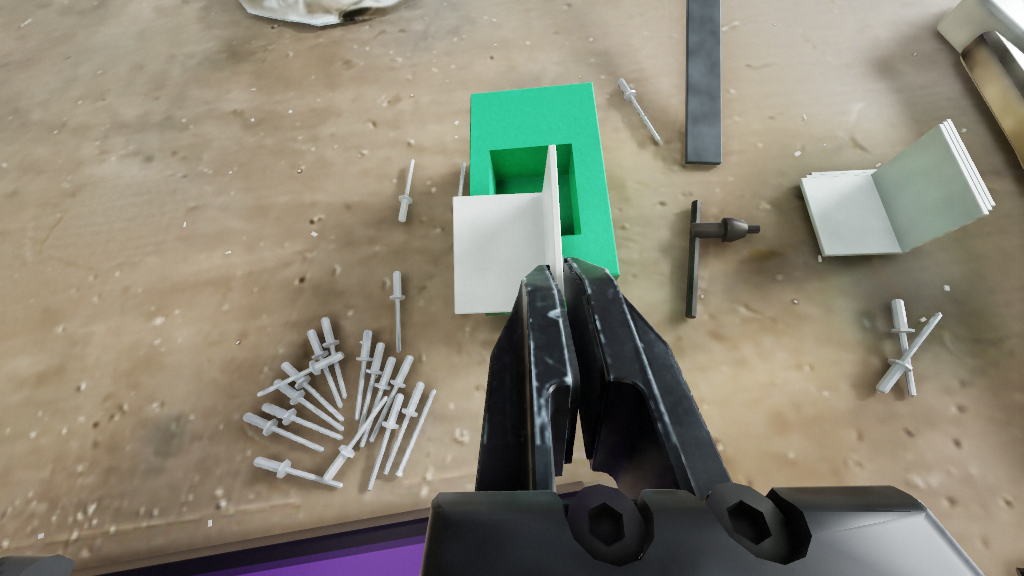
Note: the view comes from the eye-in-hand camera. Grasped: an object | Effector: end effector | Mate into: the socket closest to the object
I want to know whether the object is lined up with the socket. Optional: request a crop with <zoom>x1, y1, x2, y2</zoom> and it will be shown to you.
<zoom>240, 40, 720, 520</zoom>
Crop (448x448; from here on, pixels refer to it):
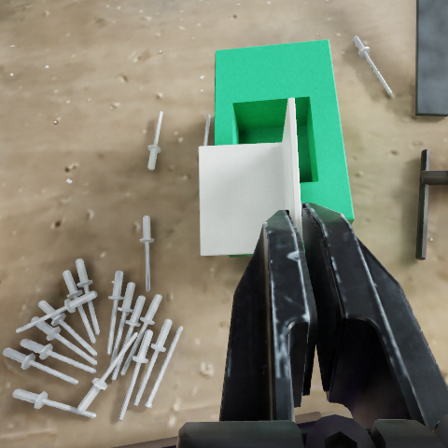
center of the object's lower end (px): [244, 198]
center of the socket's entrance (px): [273, 139]
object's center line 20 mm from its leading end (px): [241, 184]
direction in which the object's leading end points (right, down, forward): [0.03, 0.13, 0.99]
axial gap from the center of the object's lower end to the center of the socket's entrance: 7.1 mm
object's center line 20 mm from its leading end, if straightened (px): [237, 172]
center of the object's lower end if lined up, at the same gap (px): [272, 129]
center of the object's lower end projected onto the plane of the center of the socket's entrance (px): [246, 206]

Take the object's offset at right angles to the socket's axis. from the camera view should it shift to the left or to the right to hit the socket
to the right

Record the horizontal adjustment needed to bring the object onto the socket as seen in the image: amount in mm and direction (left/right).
14.5 mm right

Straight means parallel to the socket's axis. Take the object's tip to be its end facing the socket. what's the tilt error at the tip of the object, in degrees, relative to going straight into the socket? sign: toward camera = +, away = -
-12°

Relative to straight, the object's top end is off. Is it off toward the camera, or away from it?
toward

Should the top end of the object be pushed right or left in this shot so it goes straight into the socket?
Left.

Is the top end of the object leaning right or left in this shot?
Right.

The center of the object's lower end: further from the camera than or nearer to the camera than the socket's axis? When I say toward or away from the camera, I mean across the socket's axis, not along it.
nearer

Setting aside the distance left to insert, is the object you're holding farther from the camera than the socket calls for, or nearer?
Nearer

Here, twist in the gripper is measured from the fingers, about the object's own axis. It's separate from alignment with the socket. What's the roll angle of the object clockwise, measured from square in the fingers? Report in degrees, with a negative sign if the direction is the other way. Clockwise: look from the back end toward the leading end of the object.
-1

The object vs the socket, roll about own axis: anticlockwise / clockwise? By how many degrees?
0°
